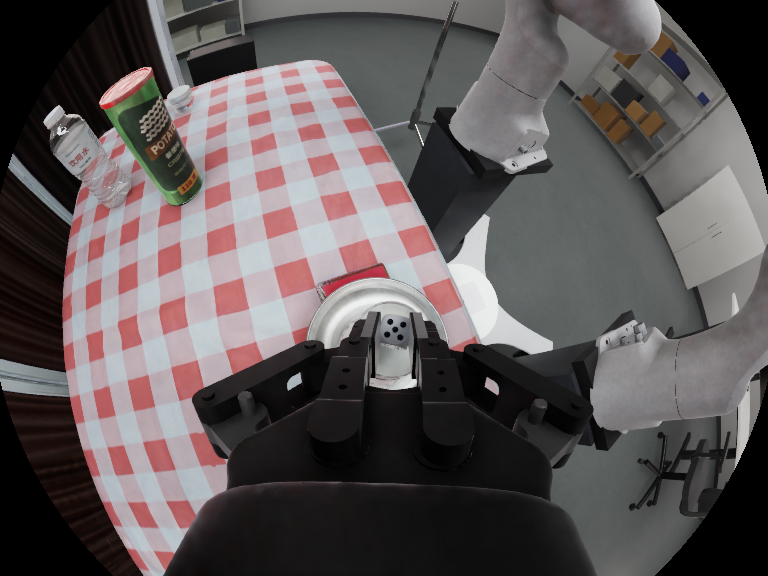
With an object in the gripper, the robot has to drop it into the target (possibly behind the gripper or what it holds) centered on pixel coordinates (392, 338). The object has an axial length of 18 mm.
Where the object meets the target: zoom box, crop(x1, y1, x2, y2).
crop(340, 280, 460, 400)
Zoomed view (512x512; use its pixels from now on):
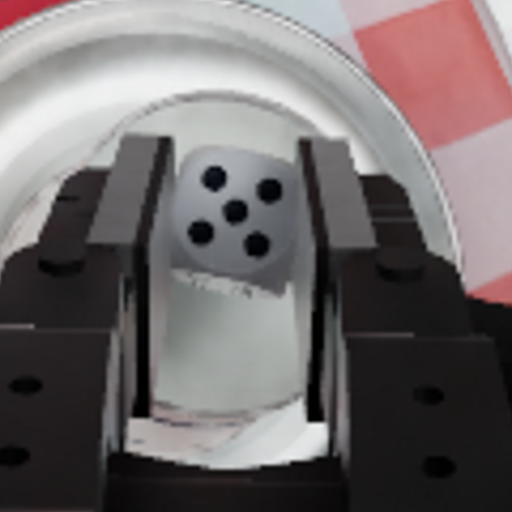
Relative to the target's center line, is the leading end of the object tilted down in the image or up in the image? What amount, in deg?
Down, 1 deg
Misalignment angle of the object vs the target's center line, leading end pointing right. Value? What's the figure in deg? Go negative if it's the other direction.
+12
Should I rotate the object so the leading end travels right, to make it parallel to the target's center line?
No
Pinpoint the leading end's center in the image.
(236, 235)
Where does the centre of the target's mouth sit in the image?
(223, 250)
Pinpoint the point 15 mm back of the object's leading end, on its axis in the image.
(235, 215)
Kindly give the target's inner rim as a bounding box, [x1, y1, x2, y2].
[64, 96, 376, 411]
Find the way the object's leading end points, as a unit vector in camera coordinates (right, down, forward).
[0.04, 0.34, 0.94]
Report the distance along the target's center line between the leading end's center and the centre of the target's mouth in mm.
Unclear when looking along the axis: about 0 to 19 mm. A side view would settle it.
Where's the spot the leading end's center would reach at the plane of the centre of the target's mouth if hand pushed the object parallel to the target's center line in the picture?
(218, 248)
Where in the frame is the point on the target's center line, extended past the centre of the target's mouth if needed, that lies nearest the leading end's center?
(241, 237)
